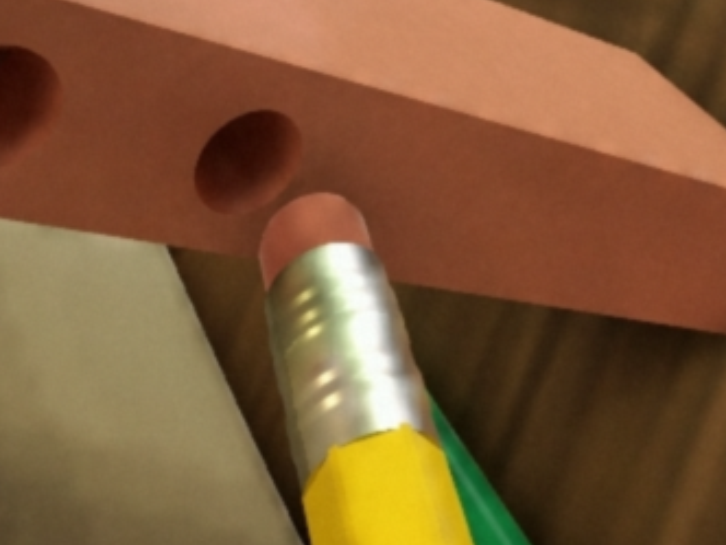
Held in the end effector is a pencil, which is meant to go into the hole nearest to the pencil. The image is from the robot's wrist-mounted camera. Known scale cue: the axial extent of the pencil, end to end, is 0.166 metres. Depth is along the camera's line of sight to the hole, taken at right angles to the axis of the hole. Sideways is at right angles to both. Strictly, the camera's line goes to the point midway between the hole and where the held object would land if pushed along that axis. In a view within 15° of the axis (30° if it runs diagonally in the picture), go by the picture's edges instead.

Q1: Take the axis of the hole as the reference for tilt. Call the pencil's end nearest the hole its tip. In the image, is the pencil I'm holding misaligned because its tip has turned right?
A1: Yes
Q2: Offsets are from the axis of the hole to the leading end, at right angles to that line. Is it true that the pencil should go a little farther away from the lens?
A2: Yes
